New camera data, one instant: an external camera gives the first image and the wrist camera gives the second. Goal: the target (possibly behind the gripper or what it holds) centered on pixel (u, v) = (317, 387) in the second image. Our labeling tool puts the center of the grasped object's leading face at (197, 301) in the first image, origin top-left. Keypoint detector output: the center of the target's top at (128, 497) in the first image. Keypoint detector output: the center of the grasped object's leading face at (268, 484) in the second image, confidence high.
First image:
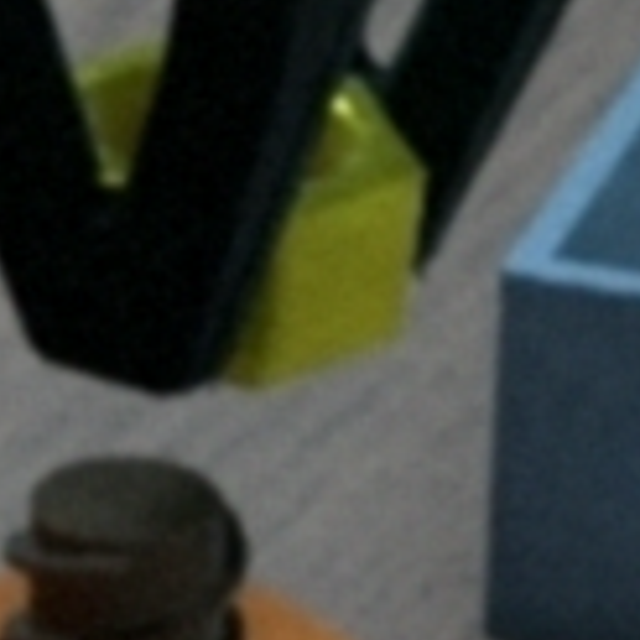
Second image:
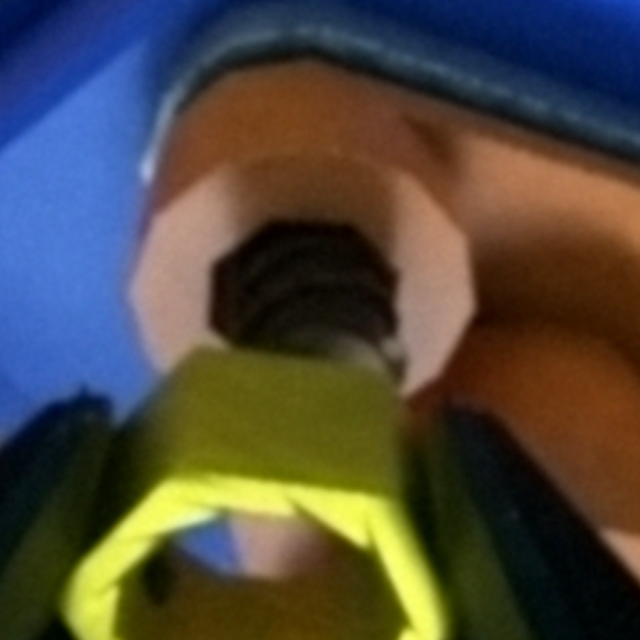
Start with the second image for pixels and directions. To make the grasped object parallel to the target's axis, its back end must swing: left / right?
Right

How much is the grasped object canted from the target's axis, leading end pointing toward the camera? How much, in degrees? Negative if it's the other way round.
-4

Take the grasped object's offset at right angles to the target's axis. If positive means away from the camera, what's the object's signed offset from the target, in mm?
-2.7 mm

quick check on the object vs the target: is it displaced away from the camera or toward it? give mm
toward the camera, 2.7 mm

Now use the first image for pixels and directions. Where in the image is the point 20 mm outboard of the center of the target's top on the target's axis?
(135, 277)

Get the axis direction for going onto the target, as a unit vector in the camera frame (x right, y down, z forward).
[-0.03, 0.90, 0.44]

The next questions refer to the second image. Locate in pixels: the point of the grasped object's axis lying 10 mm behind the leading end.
(263, 565)

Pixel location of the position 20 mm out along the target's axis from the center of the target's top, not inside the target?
(329, 530)

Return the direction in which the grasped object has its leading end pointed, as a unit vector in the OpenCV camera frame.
[0.01, -0.42, 0.91]

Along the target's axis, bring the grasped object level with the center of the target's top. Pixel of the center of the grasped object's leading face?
(266, 370)

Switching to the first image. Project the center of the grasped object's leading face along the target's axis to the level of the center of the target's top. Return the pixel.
(190, 481)

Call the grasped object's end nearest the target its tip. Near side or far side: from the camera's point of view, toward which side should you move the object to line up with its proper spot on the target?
Near side
